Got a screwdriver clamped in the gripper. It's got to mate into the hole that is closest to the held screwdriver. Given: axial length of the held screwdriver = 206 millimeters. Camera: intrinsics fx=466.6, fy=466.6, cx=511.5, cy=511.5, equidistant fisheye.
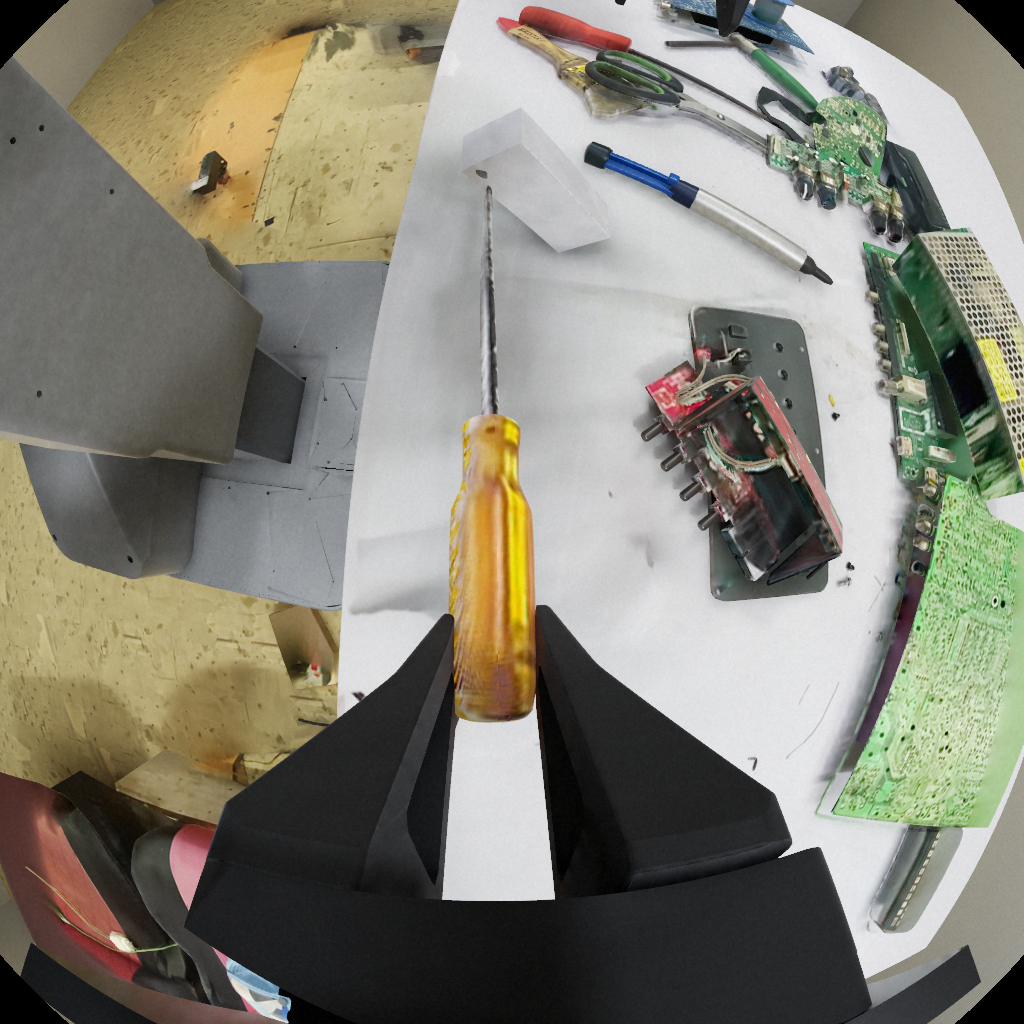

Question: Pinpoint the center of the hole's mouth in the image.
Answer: [482, 173]

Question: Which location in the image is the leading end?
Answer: [489, 186]

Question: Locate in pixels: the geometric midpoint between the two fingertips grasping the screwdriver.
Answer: [495, 629]

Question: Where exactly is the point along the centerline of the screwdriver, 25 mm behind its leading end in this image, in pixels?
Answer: [488, 217]

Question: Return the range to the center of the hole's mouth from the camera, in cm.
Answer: 23.2 cm

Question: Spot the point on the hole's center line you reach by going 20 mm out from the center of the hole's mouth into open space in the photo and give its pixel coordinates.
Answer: [480, 205]

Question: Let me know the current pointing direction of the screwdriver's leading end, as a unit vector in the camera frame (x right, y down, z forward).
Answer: [-0.02, -0.95, 0.31]

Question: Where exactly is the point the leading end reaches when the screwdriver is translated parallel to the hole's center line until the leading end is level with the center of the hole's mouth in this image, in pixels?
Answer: [489, 173]

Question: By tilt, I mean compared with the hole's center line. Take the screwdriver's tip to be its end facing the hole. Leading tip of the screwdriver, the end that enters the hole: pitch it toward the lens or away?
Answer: Toward the lens

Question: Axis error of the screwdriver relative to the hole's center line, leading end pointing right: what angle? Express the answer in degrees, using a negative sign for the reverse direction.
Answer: 0

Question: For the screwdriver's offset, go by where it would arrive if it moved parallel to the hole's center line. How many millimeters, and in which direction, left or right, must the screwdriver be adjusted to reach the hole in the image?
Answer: 3.3 mm, left

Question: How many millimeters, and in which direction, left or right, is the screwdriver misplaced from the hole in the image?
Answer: 3.3 mm, right

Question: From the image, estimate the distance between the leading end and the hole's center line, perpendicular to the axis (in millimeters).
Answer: 3.3
